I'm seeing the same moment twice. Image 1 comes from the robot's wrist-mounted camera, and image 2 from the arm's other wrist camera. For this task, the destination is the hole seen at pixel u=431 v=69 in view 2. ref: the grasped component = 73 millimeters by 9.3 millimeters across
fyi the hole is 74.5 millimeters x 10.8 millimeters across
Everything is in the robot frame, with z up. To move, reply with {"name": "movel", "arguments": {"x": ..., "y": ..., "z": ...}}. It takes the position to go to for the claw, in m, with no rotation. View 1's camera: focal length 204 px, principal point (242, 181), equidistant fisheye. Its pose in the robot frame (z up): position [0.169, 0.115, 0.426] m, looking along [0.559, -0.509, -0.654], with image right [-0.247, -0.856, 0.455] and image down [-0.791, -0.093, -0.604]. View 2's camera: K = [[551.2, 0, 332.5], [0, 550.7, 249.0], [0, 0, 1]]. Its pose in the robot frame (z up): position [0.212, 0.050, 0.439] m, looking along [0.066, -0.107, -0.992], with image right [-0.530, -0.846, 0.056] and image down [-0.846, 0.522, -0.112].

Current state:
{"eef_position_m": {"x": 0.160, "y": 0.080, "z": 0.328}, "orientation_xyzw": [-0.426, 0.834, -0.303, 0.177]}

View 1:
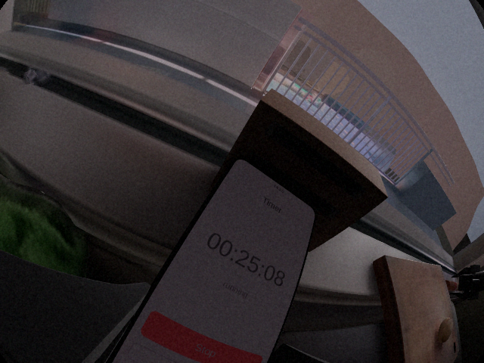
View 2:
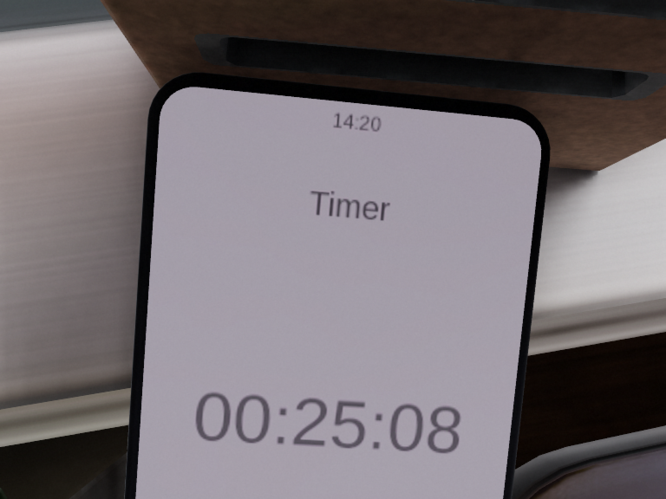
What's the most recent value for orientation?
[-0.426, 0.834, -0.303, 0.177]

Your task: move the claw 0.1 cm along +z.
{"name": "movel", "arguments": {"x": 0.160, "y": 0.080, "z": 0.329}}
